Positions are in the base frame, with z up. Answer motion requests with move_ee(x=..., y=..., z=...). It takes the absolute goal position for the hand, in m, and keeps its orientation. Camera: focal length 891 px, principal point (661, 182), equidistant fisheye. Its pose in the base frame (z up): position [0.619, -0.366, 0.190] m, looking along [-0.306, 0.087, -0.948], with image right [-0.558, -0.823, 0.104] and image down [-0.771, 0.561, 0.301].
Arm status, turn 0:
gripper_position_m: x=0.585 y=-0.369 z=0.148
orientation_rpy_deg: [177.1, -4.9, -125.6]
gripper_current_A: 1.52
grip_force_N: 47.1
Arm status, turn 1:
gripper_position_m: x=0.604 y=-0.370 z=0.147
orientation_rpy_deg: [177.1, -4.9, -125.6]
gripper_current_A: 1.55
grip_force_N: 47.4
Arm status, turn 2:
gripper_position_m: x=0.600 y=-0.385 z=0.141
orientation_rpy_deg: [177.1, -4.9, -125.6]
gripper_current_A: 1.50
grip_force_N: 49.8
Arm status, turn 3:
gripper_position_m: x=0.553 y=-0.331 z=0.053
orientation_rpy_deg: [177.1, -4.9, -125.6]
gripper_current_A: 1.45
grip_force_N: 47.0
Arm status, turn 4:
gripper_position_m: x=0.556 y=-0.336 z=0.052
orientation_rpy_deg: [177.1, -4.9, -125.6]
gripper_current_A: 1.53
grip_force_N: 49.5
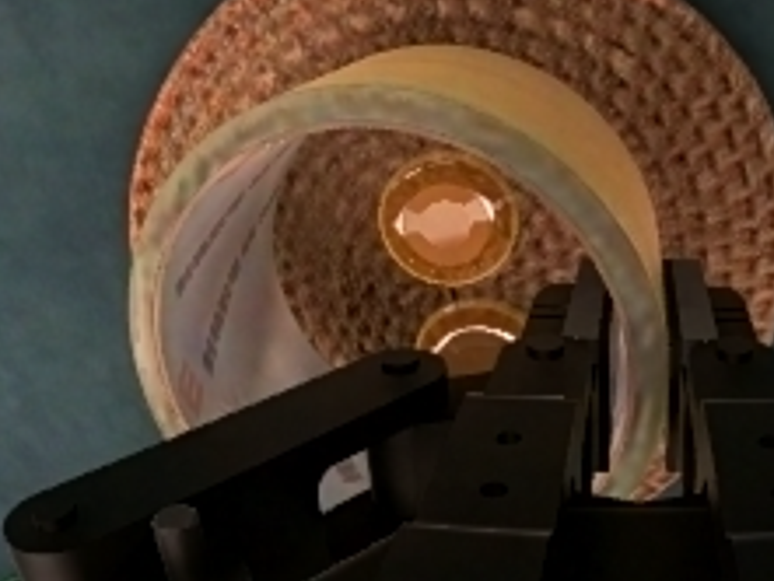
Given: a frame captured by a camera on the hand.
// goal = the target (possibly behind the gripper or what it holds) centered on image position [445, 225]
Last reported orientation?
[177.1, -4.9, -125.6]

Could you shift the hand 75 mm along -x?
move_ee(x=0.481, y=-0.336, z=0.052)

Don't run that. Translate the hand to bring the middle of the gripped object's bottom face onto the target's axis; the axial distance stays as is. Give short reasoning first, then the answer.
Now at x=0.556 y=-0.336 z=0.052
Move by x=0.005 y=-0.003 z=0.000
x: 0.556 + 0.005 = 0.561
y: -0.336 - 0.003 = -0.339
z: 0.052 + 0.000 = 0.052
Answer: move_ee(x=0.561, y=-0.339, z=0.052)

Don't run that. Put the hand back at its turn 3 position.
move_ee(x=0.553, y=-0.331, z=0.053)
